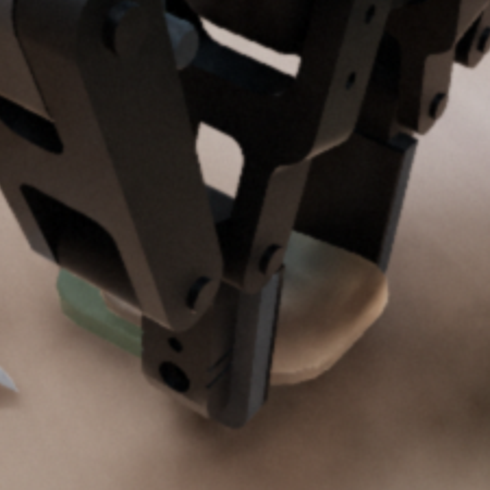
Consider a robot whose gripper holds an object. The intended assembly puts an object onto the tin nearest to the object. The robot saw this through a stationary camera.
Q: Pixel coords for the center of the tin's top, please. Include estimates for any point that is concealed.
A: [192, 284]

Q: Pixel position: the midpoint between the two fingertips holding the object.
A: [276, 308]

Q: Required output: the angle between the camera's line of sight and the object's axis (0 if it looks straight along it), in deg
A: 51 deg

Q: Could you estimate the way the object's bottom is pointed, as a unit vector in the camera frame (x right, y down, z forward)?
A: [-0.01, 0.76, 0.65]

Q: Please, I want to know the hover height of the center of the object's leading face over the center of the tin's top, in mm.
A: 4 mm

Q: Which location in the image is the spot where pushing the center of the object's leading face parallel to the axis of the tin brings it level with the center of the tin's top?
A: [242, 309]

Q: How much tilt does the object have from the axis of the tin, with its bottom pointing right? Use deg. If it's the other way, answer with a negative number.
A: 3

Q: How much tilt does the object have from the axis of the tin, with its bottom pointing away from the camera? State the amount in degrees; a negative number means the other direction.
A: -1

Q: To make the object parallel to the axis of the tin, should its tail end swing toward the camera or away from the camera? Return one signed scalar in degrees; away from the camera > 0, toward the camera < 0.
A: -1

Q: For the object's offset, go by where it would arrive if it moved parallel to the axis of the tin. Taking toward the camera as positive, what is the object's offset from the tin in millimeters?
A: 8 mm

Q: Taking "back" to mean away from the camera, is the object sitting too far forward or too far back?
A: too far forward
